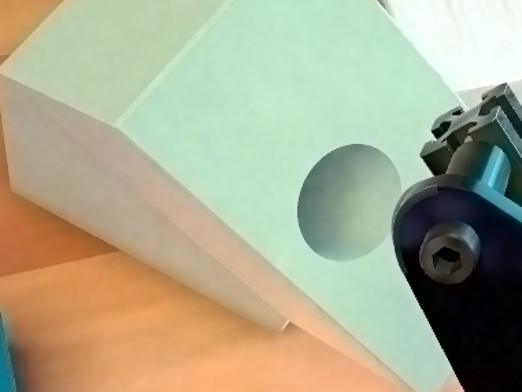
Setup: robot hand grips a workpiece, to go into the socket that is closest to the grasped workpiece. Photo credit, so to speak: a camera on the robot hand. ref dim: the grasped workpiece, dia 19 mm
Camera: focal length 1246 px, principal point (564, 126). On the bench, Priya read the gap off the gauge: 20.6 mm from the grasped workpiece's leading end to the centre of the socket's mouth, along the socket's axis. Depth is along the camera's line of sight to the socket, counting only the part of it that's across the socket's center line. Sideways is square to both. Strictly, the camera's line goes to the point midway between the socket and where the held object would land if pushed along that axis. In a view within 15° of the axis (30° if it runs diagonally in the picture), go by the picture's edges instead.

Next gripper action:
Tilt the workpiece's tail end 12° toward the bottom of the picture and 7° nearer to the camera, pivoting on its leading end. Then push it straight in.
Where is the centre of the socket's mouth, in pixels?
(351, 202)
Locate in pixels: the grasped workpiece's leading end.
(418, 224)
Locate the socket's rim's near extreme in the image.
(303, 182)
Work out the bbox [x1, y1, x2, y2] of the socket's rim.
[297, 144, 401, 261]
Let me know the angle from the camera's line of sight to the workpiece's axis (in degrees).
46
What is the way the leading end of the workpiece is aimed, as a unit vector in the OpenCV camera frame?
[-0.79, -0.02, 0.61]
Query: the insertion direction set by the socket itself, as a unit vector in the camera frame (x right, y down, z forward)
[-0.65, -0.18, 0.74]
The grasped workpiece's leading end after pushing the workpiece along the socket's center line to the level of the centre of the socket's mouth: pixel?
(359, 199)
